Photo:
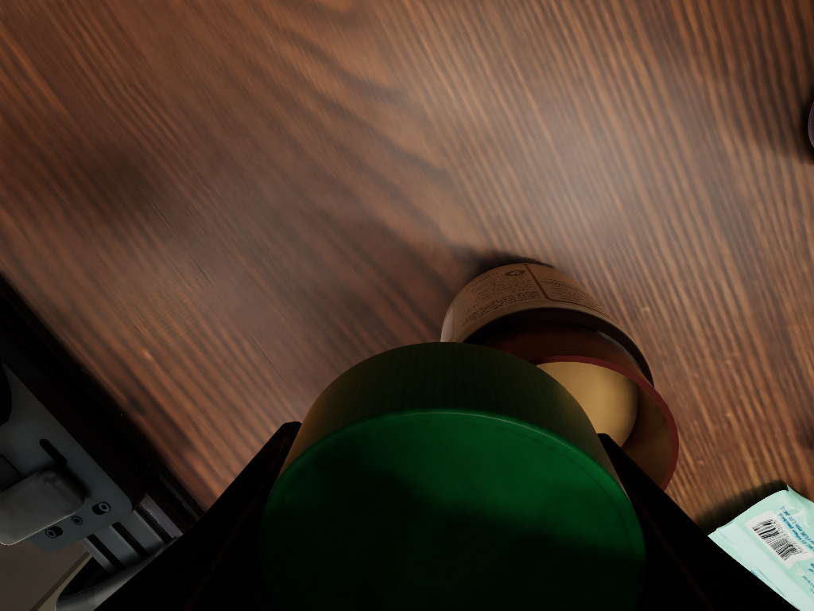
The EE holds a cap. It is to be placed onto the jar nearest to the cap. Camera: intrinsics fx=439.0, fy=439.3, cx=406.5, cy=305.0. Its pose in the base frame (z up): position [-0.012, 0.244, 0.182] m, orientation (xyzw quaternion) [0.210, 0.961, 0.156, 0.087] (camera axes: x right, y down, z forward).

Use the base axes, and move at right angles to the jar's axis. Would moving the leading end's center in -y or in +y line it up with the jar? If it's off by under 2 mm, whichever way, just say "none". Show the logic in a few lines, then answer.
Move right ≈ 27.8 mm, along [-0.97, 0.24, 0.00]
Move away from the camera ≈ 12.9 mm, along [0.24, 0.97, 0.00]
y: 27.8 × 0.24 + 12.9 × 0.97 = 19.2 mm
Answer: +y
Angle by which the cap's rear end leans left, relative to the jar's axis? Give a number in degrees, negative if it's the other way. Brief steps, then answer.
Leading end at (444, 480)
20 mm back along its center line: (445, 559)
If it were straight, that would be at (441, 558)
The difference has a component of 3.0 px right
At about 5.49 px/mm, that's 3.0 / 5.49 = 0.5 mm
Its rear end leans asin(0.5 / 20) = 1° that way, so its leading end points left
Answer: -1
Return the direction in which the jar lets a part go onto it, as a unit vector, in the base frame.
[0.00, 0.00, -1.00]
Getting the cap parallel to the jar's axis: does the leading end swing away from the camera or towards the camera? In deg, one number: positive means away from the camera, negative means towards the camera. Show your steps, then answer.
If it were straight, the cap would be seen about 41° from end-on
It's seen about 42° from end-on
Its rear end leans 42 - 41 = 1° away from the camera, so its leading end points towards the camera
Answer: 1
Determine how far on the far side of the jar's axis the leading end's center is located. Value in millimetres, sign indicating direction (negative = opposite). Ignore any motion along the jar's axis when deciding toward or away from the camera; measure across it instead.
-12.9
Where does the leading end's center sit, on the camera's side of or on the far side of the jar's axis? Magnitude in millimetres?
camera's side, 12.9 mm
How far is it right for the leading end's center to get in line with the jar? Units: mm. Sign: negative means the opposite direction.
27.8
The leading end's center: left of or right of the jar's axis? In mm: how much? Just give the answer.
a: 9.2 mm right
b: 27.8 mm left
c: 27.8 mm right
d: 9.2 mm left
b
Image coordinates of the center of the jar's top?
(558, 456)
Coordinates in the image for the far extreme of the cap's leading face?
(468, 589)
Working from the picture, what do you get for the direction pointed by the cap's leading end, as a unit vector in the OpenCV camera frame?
[0.07, -0.34, 0.94]
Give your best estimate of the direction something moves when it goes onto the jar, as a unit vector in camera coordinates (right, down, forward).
[0.10, -0.34, 0.94]
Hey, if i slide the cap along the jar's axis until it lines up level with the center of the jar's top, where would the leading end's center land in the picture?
(446, 427)
